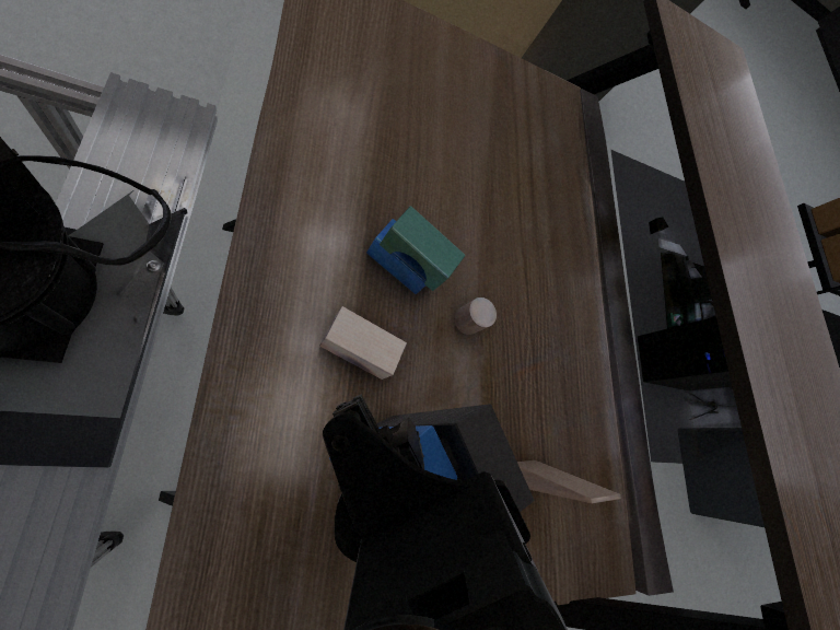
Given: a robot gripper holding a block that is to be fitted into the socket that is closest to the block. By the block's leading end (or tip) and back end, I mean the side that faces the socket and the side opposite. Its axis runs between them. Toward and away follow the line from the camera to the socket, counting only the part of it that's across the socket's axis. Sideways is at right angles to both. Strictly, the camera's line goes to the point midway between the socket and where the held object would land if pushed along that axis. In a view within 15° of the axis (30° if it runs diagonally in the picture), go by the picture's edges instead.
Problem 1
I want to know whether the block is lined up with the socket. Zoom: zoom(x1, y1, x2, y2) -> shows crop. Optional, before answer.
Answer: zoom(280, 310, 520, 550)
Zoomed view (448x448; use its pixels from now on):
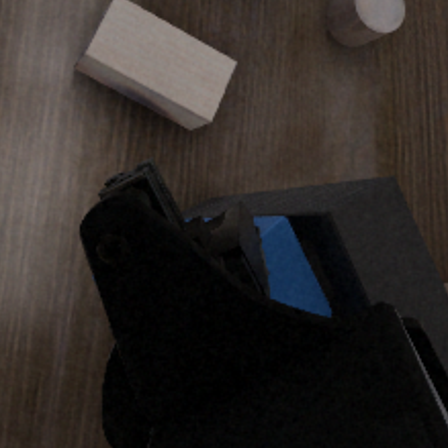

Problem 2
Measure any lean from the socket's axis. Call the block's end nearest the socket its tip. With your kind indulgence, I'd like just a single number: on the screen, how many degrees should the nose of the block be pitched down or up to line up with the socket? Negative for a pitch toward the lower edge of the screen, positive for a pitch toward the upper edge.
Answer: -10°

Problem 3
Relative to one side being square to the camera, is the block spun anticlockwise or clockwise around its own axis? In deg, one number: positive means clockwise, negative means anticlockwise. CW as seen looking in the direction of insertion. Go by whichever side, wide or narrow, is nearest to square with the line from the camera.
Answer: 23

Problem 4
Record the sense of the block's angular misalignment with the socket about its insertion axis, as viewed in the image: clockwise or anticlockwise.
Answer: clockwise

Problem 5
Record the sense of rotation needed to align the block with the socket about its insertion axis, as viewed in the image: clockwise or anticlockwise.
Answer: anticlockwise

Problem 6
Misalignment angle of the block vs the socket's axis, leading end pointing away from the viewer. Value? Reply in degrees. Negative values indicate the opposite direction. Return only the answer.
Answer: 11

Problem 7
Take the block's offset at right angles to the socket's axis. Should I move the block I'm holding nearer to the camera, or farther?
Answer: I should move it farther.

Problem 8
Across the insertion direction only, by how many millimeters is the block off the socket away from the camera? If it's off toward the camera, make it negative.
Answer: -10.4 mm
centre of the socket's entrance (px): (285, 288)
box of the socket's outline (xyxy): [228, 237, 362, 357]
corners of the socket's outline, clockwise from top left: (228, 237), (311, 240), (362, 357), (266, 326)
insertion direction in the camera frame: [0.83, -0.31, 0.46]
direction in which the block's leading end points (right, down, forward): [0.67, -0.36, 0.65]
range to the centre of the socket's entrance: 23.2 cm
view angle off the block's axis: 62 degrees
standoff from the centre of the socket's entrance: 11.9 mm
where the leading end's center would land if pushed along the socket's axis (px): (274, 241)
